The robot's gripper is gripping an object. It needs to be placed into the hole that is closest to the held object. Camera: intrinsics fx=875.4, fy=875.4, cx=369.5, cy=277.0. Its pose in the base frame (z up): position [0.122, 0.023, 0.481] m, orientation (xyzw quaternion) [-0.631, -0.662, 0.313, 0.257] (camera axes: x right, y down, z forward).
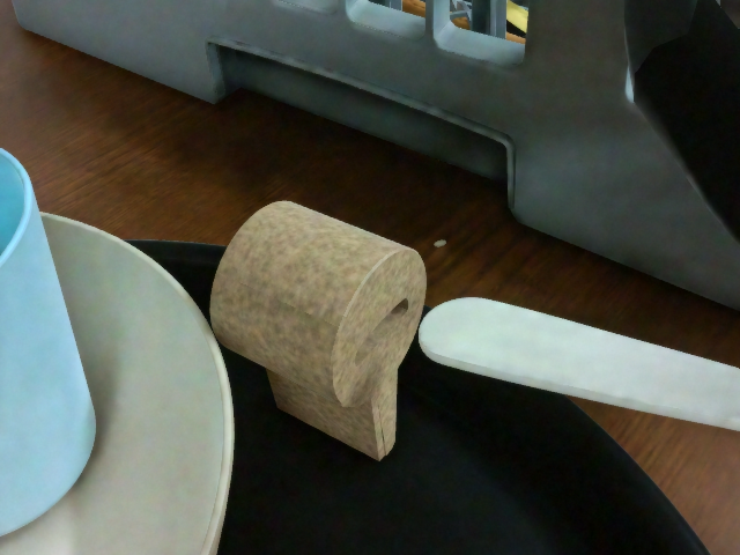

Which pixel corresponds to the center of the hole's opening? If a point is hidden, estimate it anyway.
(382, 329)

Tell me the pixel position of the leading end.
(426, 318)

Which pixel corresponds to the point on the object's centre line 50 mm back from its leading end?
(629, 377)

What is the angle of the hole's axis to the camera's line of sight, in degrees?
66°

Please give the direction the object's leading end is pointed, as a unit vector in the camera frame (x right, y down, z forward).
[-0.80, -0.21, 0.56]

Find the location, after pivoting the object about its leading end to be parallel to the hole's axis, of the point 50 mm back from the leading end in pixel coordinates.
(627, 404)

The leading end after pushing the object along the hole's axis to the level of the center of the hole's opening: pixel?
(389, 302)

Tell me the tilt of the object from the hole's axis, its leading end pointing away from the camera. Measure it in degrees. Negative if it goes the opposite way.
8

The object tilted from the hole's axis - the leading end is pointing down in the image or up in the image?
Down

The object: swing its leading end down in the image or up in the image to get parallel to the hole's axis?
Up

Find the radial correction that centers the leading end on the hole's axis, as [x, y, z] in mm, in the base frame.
[3.1, -1.8, -6.2]

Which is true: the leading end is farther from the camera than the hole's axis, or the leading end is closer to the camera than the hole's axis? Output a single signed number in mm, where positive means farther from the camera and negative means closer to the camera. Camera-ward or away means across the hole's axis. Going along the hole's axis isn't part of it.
-2.5

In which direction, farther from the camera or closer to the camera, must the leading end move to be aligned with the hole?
Farther

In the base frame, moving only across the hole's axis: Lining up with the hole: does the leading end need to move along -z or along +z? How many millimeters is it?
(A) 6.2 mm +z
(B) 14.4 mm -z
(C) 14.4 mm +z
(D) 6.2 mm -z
D
